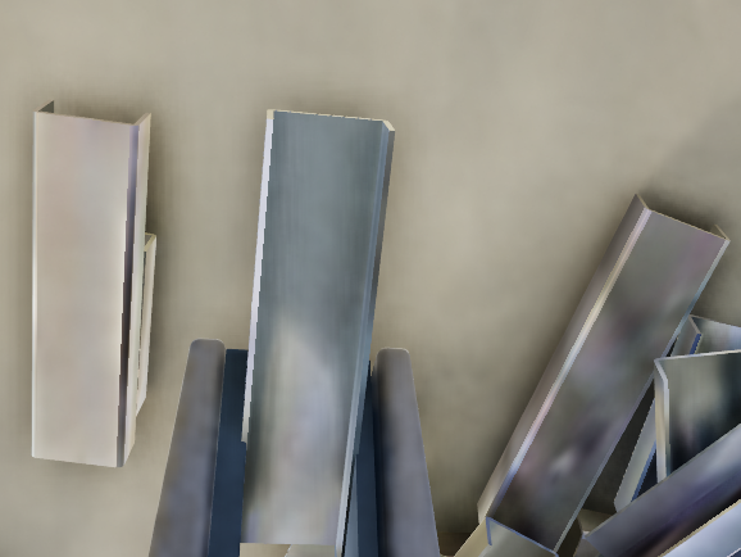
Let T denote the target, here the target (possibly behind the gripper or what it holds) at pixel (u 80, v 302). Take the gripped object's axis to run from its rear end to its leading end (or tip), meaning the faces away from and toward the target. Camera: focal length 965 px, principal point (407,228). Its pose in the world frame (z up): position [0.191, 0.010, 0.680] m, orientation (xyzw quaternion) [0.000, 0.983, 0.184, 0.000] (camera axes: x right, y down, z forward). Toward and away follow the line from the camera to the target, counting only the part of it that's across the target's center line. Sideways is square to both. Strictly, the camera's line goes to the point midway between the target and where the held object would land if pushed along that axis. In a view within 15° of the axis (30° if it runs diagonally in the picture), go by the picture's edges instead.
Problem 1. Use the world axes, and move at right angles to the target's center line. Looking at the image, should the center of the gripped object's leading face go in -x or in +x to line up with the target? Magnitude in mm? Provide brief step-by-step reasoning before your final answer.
Move right ≈ -25.8 mm, along [-0.89, 0.46, 0.00]
Move away from the camera ≈ 16.7 mm, along [0.46, 0.89, 0.00]
x: -25.8 × -0.89 + 16.7 × 0.46 = 30.6 mm
Answer: 30.6 mm +x

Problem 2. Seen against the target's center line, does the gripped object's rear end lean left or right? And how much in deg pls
5° right

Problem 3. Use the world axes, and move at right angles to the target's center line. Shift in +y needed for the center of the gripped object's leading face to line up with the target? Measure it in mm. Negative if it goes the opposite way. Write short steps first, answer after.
Move right ≈ -25.8 mm, along [-0.89, 0.46, 0.00]
Move away from the camera ≈ 16.7 mm, along [0.46, 0.89, 0.00]
y: -25.8 × 0.46 + 16.7 × 0.89 = 3.0 mm
Answer: 3.0

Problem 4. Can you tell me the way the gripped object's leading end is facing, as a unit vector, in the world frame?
[0.14, 0.09, -0.99]

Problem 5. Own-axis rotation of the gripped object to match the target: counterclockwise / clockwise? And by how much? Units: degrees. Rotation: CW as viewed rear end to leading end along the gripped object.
1° clockwise

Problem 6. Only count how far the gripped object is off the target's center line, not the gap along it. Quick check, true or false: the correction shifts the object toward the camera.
False

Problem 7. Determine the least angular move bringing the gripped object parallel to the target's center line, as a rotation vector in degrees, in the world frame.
[-5, 8, 0]

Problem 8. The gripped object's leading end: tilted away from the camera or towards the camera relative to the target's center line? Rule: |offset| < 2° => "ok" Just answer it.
Away

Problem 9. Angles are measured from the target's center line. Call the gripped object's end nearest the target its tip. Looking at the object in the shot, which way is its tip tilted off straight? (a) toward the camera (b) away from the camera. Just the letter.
b
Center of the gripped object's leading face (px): (306,340)
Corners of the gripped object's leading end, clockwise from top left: (267,108), (387,120), (340,542), (233,539)
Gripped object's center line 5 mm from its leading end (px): (308,358)
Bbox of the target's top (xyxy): [28, 109, 139, 469]
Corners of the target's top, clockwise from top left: (28,109), (139,124), (124,469), (28,457)
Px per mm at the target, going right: 8.1
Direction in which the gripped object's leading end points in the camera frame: [-0.14, -0.27, 0.95]
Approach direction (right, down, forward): [0.00, -0.36, 0.93]
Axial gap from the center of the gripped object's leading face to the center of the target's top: 16.2 mm
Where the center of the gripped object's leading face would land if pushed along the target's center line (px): (319,280)
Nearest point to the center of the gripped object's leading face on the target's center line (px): (34,365)
